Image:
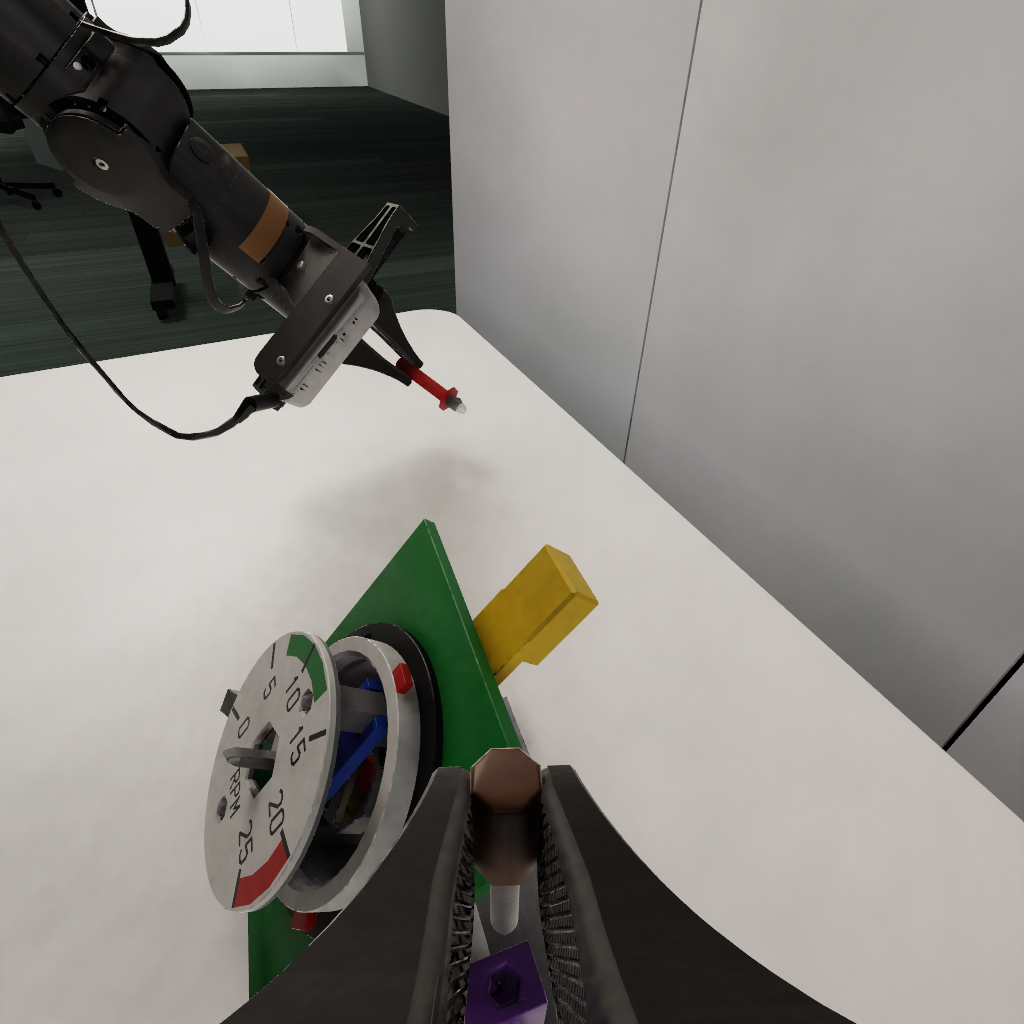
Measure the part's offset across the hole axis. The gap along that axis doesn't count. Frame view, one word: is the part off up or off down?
up
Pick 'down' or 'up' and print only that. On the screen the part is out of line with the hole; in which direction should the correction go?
down
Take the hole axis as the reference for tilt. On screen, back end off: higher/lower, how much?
Higher, 4°
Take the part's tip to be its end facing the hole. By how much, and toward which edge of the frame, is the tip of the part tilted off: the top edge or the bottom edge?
4° toward the bottom edge
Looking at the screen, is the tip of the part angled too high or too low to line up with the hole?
Too low
